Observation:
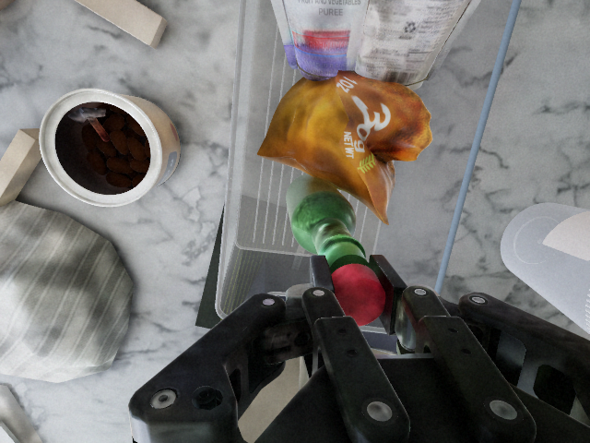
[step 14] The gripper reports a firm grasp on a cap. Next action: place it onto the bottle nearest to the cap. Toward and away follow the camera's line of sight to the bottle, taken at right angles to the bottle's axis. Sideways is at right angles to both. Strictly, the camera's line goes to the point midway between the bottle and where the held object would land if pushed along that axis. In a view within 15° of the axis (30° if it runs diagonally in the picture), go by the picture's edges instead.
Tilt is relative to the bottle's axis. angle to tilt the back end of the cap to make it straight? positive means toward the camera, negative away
+3.8°

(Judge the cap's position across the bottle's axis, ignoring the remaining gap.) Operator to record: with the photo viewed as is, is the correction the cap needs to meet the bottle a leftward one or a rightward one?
Rightward
